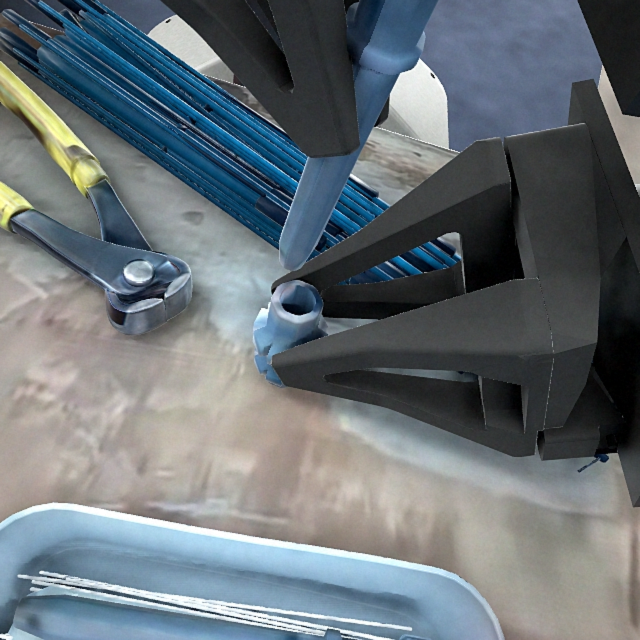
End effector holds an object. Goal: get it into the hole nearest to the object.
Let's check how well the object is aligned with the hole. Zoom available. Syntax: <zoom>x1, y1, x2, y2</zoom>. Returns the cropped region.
<zoom>160, 120, 400, 360</zoom>
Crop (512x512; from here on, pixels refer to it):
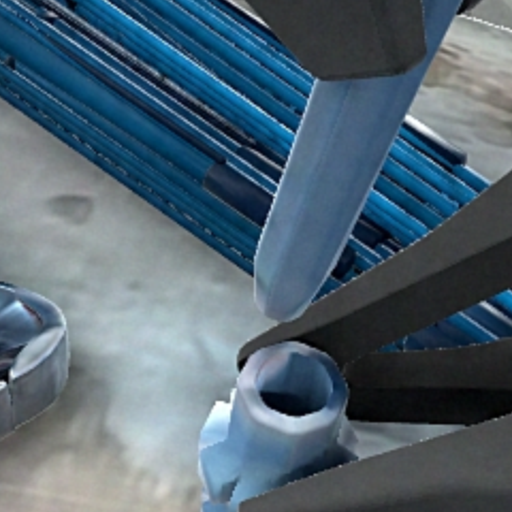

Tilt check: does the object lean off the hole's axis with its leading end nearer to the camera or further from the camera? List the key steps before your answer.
If it were straight, the object would be seen about 39° from end-on
It's seen about 34° from end-on
Its back end leans 39 - 34 = 5° nearer to the camera, so its leading end points further from the camera
Final answer: Further

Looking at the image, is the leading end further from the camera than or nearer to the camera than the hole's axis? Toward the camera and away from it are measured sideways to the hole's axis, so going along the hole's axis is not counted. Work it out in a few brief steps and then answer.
Leading end at (280, 299), hole at (294, 384)
Gap along the axis ≈ 11.7 mm
Pushed straight in, it lands at (269, 352)
Its miss has a component of 25.5 px further from the camera
Scale that way ≈ 5.94 px/mm
Offset = 25.5 / 5.94 = 4.3 mm
Final answer: Further

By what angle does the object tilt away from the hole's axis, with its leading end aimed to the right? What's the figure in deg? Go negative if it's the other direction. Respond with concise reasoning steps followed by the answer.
Leading end at (280, 299)
30 mm back along its center line: (339, 157)
If it were straight, that would be at (314, 131)
The difference has a component of 30.1 px to the right
At about 9.07 px/mm, that's 30.1 / 9.07 = 3.3 mm
Its back end leans asin(3.3 / 30) = 6° that way, so its leading end points to the left
Final answer: -6
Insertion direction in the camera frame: [-0.16, 0.54, 0.82]
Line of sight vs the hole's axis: 36 degrees
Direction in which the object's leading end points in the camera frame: [-0.26, 0.44, 0.86]
